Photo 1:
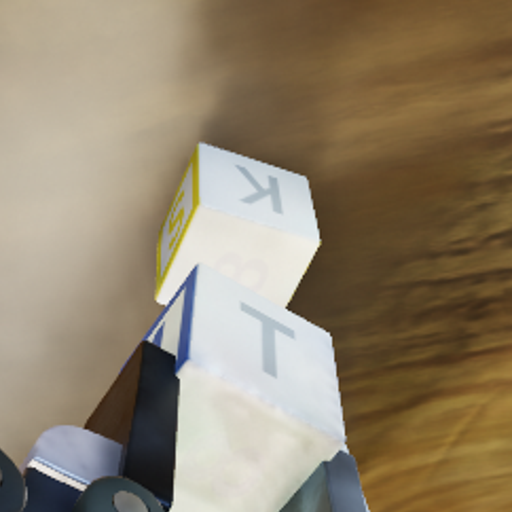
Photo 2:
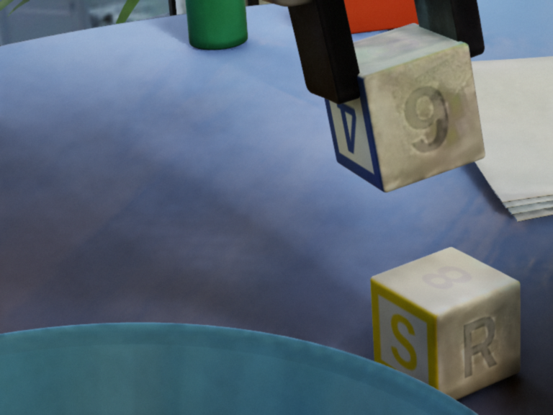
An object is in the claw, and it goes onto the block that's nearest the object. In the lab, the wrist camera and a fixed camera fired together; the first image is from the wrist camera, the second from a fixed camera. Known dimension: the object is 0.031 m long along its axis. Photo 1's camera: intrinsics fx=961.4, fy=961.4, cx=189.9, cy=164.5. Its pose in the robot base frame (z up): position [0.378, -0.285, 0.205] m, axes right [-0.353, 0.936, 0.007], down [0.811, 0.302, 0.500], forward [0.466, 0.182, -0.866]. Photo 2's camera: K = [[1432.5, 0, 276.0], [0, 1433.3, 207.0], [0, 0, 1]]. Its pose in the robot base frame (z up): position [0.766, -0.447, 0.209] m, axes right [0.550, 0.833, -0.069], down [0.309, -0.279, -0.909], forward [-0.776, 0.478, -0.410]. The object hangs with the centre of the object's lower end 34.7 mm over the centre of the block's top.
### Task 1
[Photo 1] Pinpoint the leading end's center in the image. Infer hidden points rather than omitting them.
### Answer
x=223, y=352
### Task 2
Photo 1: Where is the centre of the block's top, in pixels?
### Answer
x=236, y=273
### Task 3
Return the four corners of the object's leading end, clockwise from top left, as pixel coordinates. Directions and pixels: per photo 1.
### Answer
x=197, y=257, x=333, y=333, x=247, y=439, x=117, y=370
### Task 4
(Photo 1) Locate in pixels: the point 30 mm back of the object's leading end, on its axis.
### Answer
x=221, y=457
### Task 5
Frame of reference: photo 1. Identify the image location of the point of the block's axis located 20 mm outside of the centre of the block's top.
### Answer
x=241, y=330
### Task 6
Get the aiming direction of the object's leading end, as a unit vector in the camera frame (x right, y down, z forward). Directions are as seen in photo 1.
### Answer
[0.05, -0.40, 0.92]
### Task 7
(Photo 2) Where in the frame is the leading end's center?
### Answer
x=410, y=161
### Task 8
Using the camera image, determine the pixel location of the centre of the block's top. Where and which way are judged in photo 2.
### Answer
x=444, y=278
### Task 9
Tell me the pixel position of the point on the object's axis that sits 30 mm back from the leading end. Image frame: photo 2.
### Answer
x=391, y=52
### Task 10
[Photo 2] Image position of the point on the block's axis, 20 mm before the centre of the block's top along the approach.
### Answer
x=442, y=211
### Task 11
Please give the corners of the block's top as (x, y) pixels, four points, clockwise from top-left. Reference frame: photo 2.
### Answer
x=367, y=275, x=451, y=244, x=522, y=280, x=436, y=315
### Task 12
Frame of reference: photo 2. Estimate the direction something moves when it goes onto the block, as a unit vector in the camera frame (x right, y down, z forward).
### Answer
[0.07, 0.91, 0.41]
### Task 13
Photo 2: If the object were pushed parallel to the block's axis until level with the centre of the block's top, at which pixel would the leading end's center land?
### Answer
x=413, y=279
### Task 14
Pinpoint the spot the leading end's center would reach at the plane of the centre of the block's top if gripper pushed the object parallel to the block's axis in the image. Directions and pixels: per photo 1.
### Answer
x=218, y=248
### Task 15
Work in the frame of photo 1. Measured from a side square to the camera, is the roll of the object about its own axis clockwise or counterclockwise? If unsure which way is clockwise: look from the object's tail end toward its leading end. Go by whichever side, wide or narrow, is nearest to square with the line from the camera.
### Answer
Clockwise
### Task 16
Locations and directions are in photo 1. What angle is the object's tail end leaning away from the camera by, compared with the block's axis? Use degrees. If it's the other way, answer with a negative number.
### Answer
-7
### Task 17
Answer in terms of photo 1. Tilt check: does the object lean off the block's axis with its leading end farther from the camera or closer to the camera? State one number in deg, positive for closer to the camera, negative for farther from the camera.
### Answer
-7
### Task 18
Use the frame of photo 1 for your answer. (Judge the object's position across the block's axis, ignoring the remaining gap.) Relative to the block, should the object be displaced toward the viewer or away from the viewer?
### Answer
Away from the viewer
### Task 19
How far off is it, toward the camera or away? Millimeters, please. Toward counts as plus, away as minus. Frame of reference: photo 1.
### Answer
+7 mm
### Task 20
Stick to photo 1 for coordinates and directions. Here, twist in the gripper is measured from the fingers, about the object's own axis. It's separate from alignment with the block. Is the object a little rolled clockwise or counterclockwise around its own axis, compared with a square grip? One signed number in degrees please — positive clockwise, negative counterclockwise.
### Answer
0
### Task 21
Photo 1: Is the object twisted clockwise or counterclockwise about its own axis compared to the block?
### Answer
Clockwise
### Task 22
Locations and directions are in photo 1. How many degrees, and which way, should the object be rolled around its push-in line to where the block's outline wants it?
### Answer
10° counterclockwise.
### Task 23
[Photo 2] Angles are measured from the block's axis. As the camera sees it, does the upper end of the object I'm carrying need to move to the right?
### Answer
Yes
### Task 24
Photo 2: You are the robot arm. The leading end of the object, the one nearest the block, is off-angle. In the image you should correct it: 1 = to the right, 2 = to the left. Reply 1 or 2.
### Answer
2
